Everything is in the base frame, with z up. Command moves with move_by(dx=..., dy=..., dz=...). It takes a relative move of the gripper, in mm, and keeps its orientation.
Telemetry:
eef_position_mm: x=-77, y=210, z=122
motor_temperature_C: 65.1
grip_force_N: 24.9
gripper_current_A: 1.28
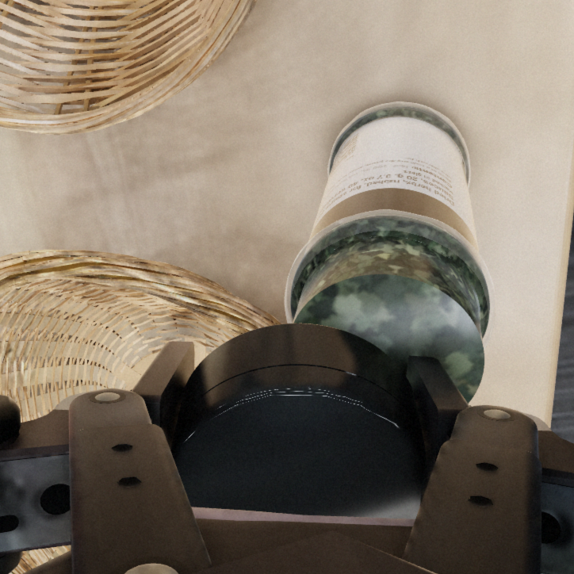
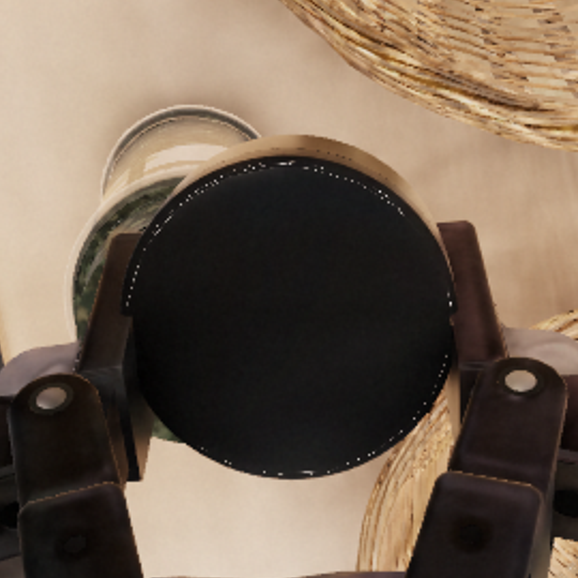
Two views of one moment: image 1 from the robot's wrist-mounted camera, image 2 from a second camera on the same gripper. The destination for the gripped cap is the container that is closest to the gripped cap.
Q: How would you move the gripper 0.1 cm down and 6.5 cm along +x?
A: move_by(dx=65, dy=0, dz=-1)
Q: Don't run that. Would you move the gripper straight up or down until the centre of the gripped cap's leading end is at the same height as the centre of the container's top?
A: move_by(dx=0, dy=0, dz=-11)
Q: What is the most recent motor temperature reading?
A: 65.1 C
